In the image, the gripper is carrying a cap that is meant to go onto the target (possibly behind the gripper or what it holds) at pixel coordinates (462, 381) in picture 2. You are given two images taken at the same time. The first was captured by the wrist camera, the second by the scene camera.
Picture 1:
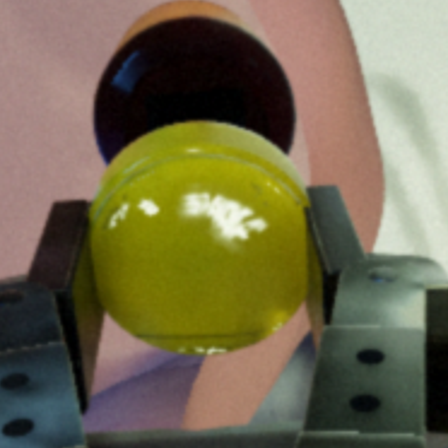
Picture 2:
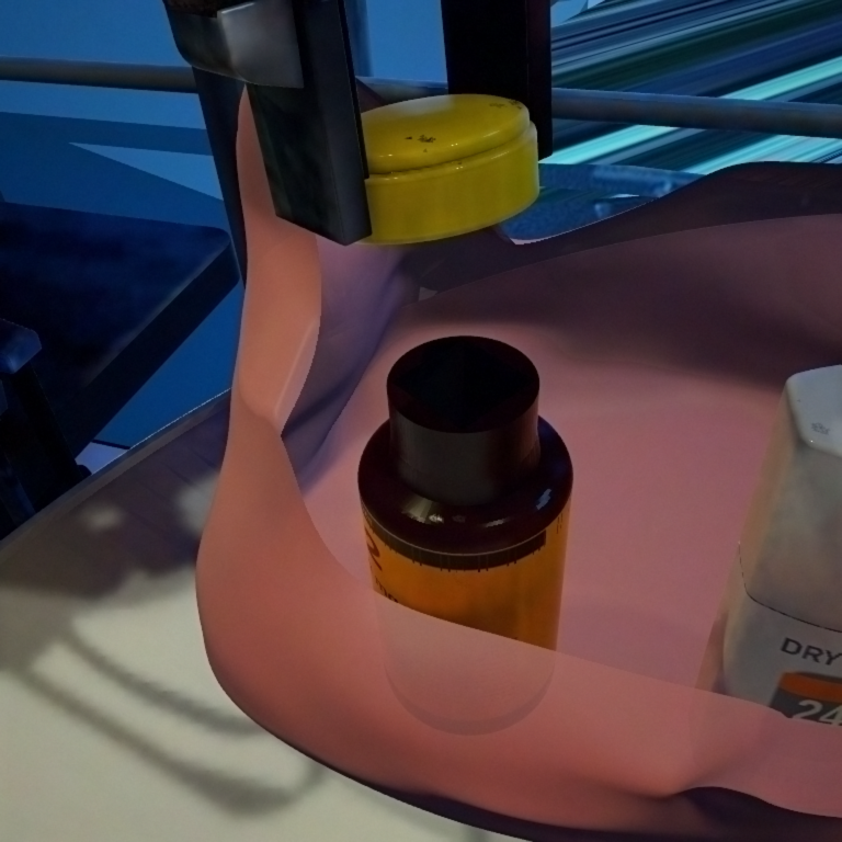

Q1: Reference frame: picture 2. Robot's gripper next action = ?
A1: Swing the cap's tail end 7 deg to the right and 11 deg nearer to the camera, pivoting on its leading end. Shift the cap 5.1 mm to the right and 6.5 mm nearer to the camera. Then push it straight on.
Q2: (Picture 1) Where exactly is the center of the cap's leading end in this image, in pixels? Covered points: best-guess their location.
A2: [202, 223]
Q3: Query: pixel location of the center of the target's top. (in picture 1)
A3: [198, 140]
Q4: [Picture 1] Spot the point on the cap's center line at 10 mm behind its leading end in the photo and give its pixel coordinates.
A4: [202, 251]
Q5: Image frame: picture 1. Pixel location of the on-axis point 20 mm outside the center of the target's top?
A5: [200, 159]
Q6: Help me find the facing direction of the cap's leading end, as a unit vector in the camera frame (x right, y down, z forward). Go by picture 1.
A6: [-0.08, -0.49, 0.87]
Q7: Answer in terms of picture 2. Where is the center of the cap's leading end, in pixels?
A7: [430, 204]
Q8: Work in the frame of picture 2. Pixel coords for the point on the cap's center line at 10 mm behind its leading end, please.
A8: [421, 150]
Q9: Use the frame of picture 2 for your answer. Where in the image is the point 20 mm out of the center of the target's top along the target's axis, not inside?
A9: [460, 300]
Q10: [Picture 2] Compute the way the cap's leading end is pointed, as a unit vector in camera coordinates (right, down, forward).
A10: [0.16, 0.85, 0.50]
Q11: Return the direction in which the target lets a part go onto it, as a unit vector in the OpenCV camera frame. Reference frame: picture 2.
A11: [0.05, 0.74, 0.67]
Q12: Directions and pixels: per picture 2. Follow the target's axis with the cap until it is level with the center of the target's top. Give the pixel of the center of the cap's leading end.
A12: [437, 362]
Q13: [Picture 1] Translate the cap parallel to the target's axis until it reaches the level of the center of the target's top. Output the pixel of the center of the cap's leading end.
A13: [198, 177]
